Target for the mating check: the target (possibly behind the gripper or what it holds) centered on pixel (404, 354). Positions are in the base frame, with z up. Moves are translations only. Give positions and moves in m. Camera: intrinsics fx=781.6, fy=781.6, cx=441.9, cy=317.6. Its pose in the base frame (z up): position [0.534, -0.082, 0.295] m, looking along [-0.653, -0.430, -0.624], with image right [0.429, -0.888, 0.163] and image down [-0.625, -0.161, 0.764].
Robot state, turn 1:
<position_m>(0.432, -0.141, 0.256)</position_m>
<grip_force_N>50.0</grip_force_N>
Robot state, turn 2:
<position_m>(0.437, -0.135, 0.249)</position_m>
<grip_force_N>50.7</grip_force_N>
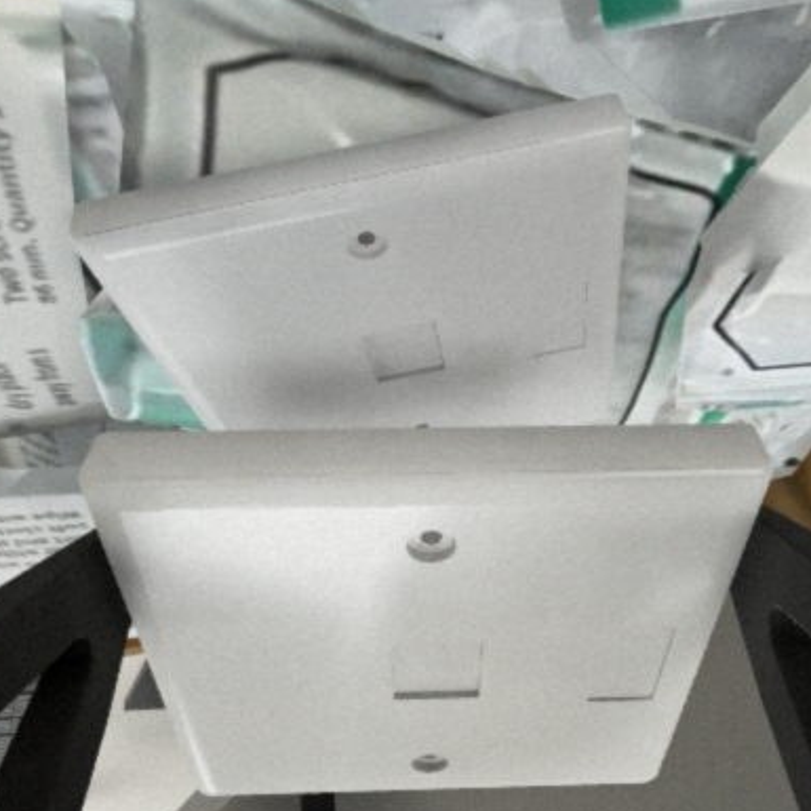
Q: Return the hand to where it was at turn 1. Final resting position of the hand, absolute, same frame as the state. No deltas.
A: (0.432, -0.141, 0.256)
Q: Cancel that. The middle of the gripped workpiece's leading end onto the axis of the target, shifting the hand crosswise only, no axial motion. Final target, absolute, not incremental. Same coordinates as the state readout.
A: (0.447, -0.133, 0.249)
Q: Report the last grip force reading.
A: 50.7 N
